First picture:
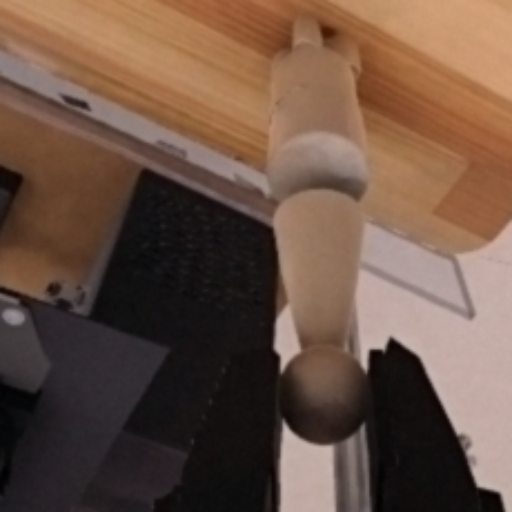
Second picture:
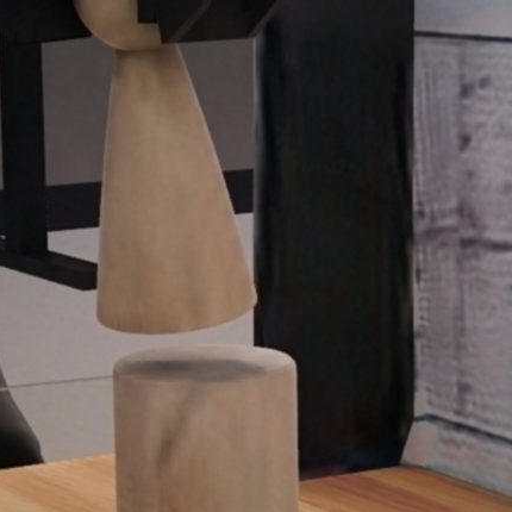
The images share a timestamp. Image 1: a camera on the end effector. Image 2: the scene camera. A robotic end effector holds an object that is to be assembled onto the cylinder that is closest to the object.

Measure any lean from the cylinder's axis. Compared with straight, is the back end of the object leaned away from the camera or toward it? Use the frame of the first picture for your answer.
Away from the camera
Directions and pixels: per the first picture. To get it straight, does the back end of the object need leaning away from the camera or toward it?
Toward the camera
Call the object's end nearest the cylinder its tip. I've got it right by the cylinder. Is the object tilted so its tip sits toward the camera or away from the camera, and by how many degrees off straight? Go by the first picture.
Tip toward the camera, 10°
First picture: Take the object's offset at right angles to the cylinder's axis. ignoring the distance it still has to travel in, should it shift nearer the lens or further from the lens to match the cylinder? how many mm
nearer the lens, 8 mm
